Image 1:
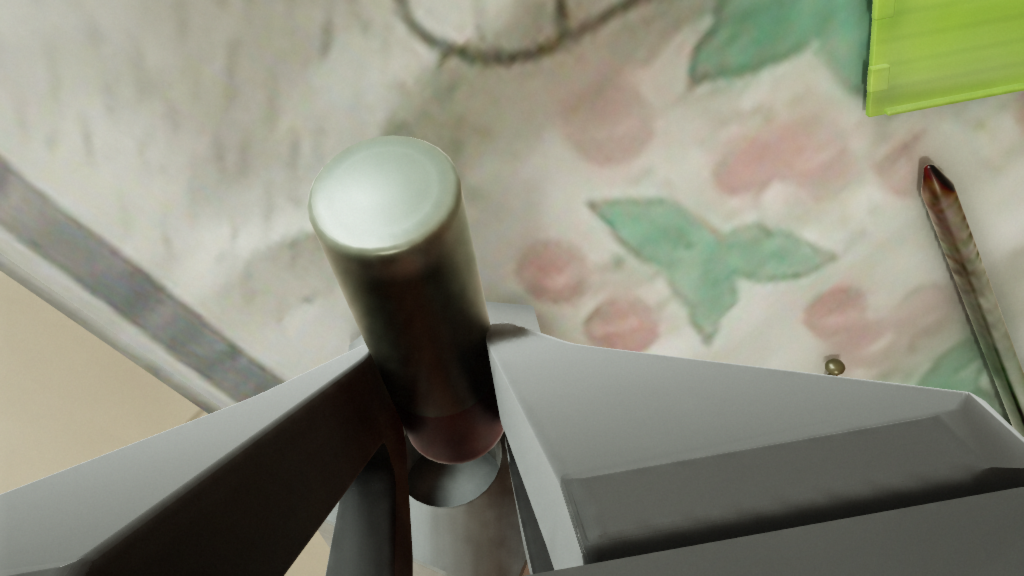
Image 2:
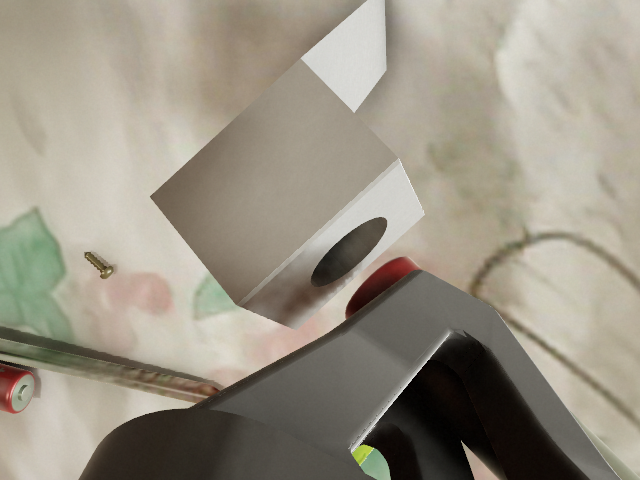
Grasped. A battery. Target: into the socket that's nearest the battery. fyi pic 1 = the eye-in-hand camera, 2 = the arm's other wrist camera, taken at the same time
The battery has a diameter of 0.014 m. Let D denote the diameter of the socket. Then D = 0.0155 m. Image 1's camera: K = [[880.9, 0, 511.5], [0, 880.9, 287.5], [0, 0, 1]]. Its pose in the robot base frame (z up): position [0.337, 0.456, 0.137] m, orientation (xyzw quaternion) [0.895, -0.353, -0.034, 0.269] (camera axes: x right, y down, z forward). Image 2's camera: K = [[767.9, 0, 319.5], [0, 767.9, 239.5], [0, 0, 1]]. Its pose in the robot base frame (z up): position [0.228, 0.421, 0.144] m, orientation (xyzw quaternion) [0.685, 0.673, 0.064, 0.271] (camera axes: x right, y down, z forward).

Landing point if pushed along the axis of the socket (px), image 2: (351, 259)
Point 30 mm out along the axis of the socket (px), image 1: (422, 349)
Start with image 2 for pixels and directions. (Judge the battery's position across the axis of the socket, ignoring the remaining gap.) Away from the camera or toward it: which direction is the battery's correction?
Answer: Toward the camera.
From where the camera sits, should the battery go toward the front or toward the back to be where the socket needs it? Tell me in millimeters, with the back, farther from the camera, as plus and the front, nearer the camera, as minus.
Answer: -3.3 mm
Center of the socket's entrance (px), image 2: (349, 252)
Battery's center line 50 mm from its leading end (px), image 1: (382, 189)
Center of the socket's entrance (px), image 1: (446, 453)
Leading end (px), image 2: (370, 281)
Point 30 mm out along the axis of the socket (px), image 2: (483, 401)
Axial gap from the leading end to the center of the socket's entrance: 4.8 mm
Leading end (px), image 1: (458, 421)
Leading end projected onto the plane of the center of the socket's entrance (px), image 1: (460, 435)
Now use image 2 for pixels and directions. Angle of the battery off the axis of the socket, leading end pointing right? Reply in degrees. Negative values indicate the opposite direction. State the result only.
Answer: -3
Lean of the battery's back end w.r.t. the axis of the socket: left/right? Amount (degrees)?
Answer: Right, 3°
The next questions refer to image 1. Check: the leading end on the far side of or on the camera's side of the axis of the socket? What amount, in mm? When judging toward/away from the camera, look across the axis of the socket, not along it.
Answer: Far side, 2.2 mm
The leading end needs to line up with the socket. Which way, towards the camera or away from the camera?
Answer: Towards
